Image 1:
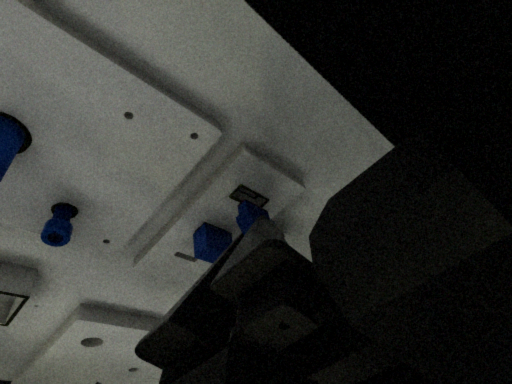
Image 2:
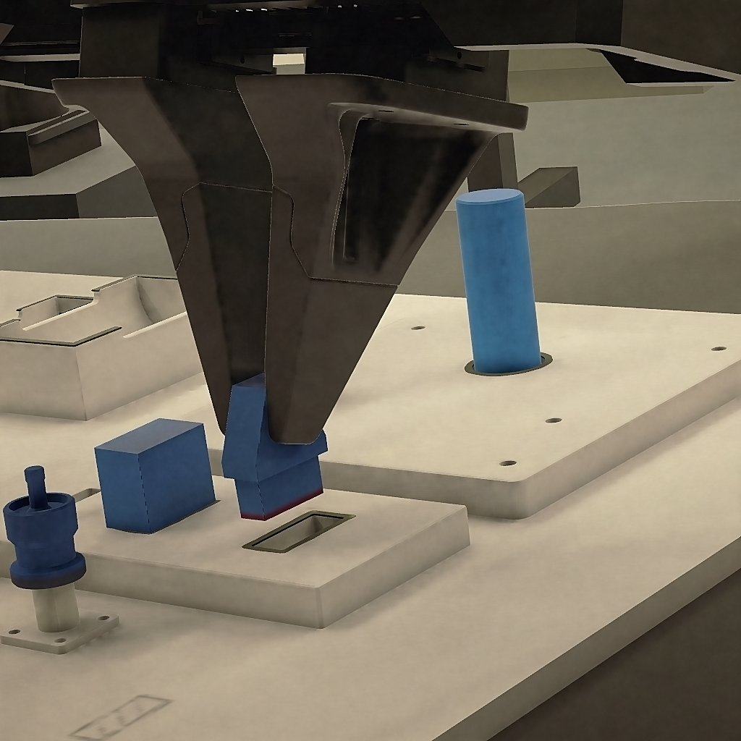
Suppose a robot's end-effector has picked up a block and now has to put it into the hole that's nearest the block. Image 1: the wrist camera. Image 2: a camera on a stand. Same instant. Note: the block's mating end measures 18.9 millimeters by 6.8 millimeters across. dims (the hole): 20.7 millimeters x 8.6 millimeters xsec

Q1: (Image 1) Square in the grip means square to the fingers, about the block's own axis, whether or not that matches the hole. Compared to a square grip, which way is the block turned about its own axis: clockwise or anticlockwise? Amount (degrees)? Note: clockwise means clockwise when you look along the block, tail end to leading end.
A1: 0°
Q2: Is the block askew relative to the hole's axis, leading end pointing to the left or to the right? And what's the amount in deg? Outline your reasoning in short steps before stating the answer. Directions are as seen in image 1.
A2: Leading end at x=252, y=208
10 mm back along its center line: x=255, y=221
If it were straight, that would be at x=256, y=220
The difference has a component of 0.3 px to the left
At about 1.78 px/mm, that's 0.3 / 1.78 = 0.2 mm
Its tail end leans asin(0.2 / 10) = 1° that way, so its leading end points to the right
=> Right, 1°
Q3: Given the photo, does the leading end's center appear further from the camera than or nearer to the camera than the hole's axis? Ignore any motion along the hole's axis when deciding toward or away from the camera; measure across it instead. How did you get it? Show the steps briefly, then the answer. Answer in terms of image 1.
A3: Image 1: leading end at x=252, y=208, hole at x=249, y=198
Image 2: leading end at x=282, y=505, hole at x=298, y=531
Let g be the gap along the axis, d the offset away from image 1's camera, and s the offset to the right in image 1
s ≈ 0.2 mm
In image 1 it looks 6.1 mm out along the axis: 0.71 g + 0.7 d = 6.1
In image 2 it looks 5.5 mm out along the axis: 0.95 g - 0.06 d - 0.31 s = 5.5
Solving: g = 6.0 mm, d = 2.6 mm
=> Further
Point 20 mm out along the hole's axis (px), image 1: x=256, y=223
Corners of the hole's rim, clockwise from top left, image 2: x=249, y=545, x=313, y=513, x=345, y=517, x=282, y=550
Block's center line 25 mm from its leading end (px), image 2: x=264, y=387
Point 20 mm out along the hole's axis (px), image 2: x=285, y=437
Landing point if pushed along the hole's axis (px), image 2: x=286, y=534
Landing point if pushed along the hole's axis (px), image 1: x=250, y=201
